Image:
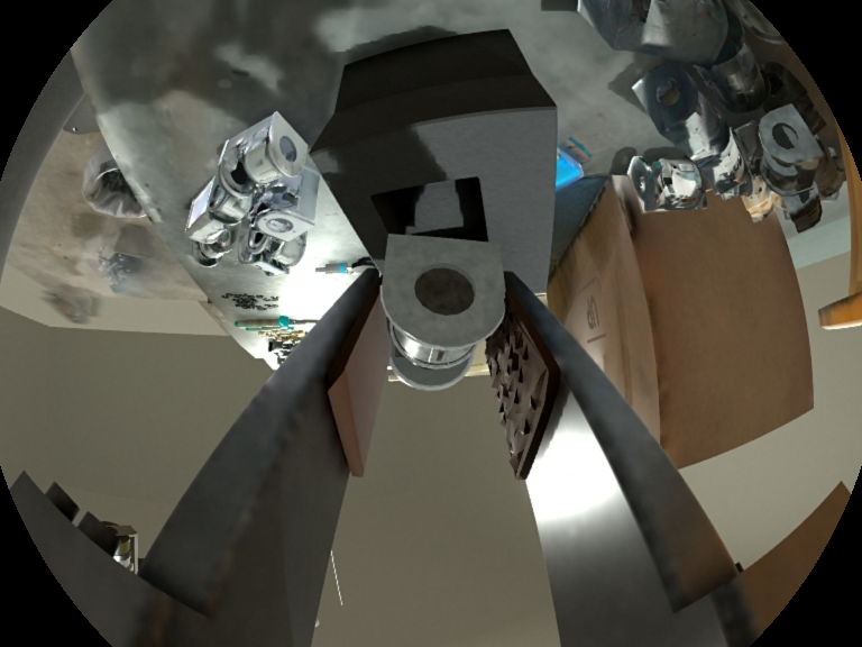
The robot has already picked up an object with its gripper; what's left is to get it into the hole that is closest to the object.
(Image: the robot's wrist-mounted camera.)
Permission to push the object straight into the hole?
No. Twist the object 19 deg counterclockwise, as seen from its back end. Then push it straight in.
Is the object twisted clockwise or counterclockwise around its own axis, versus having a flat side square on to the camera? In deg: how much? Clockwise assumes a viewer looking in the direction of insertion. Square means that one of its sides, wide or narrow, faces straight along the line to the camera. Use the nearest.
clockwise, 6 deg
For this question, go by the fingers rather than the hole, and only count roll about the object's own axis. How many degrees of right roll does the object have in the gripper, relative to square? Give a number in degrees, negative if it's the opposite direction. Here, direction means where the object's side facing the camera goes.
5
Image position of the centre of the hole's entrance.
x=437, y=232
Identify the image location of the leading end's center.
x=436, y=279
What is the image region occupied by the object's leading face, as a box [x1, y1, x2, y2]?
[388, 233, 499, 312]
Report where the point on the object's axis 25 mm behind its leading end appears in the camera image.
x=435, y=358
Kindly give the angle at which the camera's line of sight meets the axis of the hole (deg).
45 deg
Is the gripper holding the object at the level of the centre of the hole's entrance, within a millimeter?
no
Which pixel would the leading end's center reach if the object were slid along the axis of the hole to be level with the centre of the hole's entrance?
x=438, y=232
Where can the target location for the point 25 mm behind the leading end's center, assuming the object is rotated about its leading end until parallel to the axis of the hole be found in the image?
x=433, y=358
